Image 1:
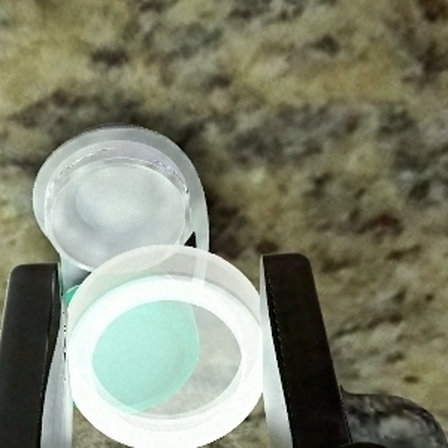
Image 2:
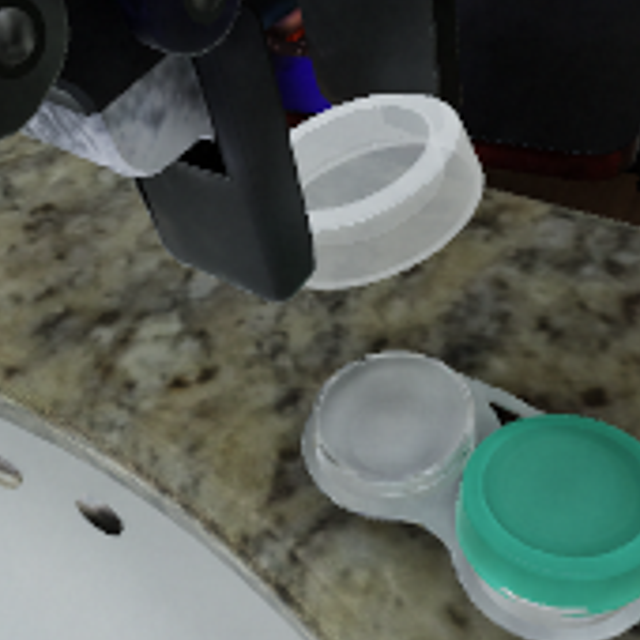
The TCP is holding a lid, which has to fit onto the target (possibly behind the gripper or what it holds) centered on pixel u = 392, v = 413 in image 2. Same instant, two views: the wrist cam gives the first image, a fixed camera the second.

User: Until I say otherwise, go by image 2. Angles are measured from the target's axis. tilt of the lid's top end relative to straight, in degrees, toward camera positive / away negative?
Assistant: -6°
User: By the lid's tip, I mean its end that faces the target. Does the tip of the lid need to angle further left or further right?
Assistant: Further left
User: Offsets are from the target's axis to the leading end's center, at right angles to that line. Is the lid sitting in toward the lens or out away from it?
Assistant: out
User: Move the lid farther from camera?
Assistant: No
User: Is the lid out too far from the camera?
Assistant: Yes
